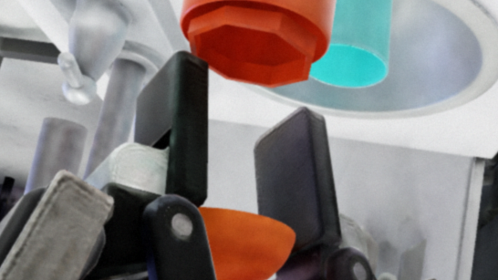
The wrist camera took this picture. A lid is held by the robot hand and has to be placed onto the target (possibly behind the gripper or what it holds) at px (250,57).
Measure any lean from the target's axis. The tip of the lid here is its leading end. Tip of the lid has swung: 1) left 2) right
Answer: 1
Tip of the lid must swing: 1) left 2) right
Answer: 2
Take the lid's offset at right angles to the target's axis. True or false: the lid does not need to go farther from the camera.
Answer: True
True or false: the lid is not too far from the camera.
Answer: False
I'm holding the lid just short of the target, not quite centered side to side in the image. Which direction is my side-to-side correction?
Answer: Leftward.
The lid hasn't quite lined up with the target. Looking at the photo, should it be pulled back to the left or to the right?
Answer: It should be pulled back to the left.
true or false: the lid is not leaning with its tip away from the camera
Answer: false
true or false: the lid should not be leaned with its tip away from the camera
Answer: true
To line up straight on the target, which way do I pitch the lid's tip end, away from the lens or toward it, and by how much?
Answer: Toward the lens, 6°
